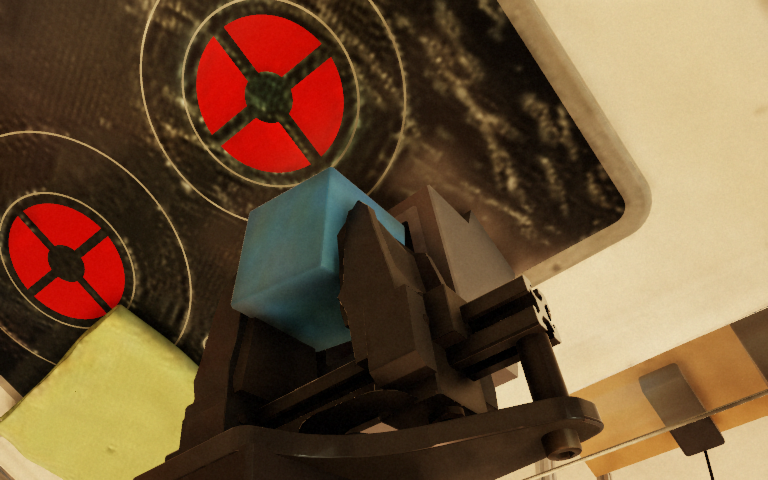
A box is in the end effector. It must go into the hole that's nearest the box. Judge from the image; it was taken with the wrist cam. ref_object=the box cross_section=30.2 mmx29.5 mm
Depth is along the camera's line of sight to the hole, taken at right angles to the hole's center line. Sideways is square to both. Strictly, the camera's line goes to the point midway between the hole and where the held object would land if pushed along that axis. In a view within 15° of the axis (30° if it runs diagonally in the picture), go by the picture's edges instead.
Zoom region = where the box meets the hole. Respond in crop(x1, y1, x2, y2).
crop(250, 180, 540, 470)
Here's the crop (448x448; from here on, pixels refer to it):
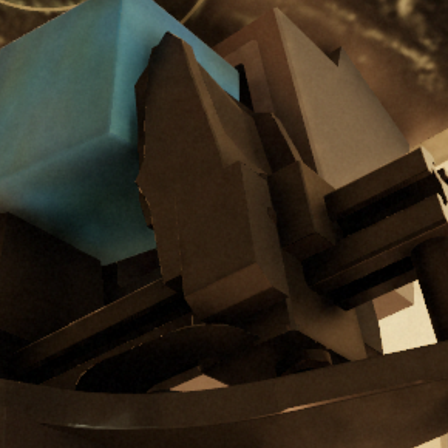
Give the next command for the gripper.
Turn the box 10.1° anticlockwise, as seen from its rear end. Then guide it straight in.
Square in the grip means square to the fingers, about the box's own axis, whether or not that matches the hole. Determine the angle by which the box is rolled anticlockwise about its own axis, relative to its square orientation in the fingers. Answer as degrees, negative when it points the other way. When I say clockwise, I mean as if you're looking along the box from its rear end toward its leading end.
-8.9
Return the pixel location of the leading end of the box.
(173, 169)
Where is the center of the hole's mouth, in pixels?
(182, 172)
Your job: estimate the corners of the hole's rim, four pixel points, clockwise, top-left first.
(108, 145), (243, 61), (275, 205), (118, 289)
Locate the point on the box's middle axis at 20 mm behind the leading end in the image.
(94, 116)
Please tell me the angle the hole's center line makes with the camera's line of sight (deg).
48.4
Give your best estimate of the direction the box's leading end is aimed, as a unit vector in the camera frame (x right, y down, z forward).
[0.61, 0.48, 0.63]
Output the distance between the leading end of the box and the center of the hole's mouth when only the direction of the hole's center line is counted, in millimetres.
2.3
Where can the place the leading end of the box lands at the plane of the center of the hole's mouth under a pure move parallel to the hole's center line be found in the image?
(181, 175)
